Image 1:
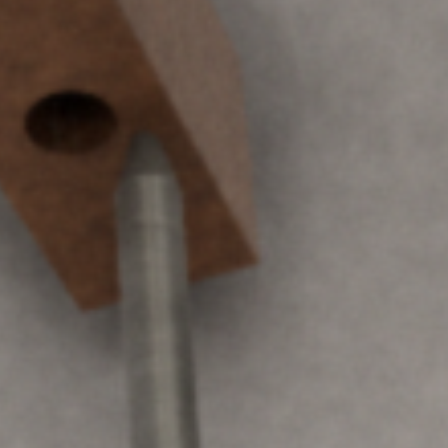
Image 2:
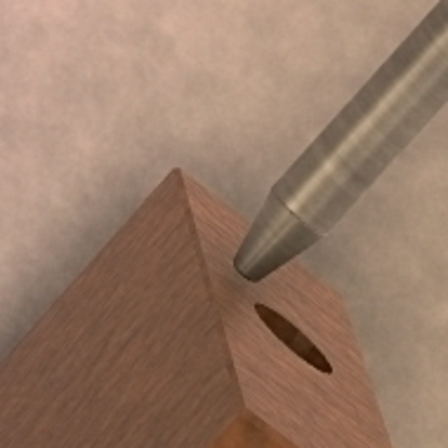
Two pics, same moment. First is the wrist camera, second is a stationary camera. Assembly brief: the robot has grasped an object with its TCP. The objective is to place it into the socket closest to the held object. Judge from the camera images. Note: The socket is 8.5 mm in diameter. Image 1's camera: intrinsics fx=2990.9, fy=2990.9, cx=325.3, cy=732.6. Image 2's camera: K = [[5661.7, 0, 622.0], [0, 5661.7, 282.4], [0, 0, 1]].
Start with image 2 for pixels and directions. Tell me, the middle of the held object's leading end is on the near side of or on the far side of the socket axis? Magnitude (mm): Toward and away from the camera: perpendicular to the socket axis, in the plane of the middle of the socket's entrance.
Far side, 2 mm

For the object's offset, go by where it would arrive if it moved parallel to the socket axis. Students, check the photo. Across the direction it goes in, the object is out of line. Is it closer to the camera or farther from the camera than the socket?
Farther

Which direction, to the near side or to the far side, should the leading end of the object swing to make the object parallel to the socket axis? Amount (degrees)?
Near side, 1°

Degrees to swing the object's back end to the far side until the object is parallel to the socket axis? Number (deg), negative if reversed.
1

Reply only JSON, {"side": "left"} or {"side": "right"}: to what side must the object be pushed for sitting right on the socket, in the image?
{"side": "right"}

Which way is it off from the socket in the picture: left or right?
Left
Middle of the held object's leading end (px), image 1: (144, 138)
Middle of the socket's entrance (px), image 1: (70, 123)
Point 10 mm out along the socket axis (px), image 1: (75, 207)
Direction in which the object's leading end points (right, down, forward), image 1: [-0.08, -0.85, 0.52]
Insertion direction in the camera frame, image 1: [-0.09, -0.86, 0.50]
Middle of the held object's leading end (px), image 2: (243, 273)
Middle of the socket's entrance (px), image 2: (293, 338)
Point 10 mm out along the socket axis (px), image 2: (374, 248)
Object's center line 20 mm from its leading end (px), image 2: (404, 94)
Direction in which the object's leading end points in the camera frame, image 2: [-0.67, 0.73, 0.17]
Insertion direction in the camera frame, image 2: [-0.66, 0.73, 0.15]
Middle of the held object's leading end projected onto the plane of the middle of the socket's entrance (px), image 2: (236, 281)
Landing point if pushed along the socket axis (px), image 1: (143, 131)
